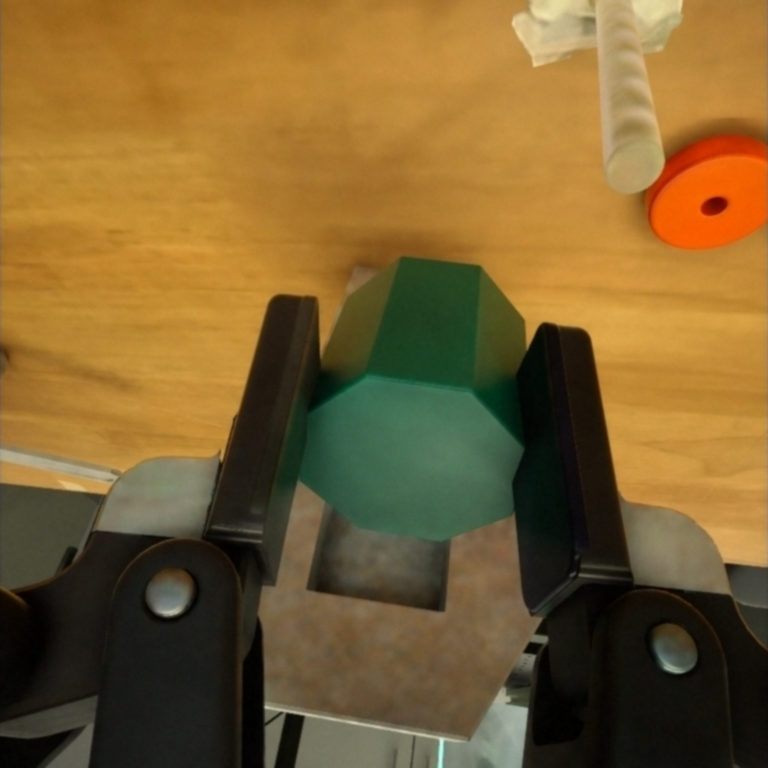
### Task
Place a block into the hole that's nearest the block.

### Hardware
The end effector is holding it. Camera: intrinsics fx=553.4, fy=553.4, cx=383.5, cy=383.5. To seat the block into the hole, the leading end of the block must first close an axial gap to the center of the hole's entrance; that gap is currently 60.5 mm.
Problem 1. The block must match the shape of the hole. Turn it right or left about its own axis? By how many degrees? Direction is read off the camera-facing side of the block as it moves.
right, 1 deg
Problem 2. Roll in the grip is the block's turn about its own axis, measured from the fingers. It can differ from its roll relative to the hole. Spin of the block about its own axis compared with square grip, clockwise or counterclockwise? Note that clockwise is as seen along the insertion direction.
clockwise
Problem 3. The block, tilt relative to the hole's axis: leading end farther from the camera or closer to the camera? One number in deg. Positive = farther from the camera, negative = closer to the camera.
-17
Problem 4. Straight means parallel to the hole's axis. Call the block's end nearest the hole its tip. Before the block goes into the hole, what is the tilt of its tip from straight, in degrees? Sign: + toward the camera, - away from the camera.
+17°
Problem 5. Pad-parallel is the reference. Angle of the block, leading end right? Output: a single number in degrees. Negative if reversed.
3
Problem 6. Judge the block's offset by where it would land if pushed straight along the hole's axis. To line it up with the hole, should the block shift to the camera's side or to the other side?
the other side
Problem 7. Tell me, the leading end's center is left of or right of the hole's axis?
right
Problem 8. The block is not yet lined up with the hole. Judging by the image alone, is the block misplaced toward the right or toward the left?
Toward the right
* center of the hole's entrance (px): (385, 531)
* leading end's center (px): (412, 460)
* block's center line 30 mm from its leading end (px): (425, 346)
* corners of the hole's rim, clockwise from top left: (333, 461), (456, 479), (445, 612), (305, 590)
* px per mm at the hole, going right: 3.3
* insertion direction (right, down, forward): [-0.02, 0.54, 0.84]
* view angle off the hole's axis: 18 deg
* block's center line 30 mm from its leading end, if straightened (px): (423, 384)
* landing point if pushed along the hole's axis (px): (399, 545)
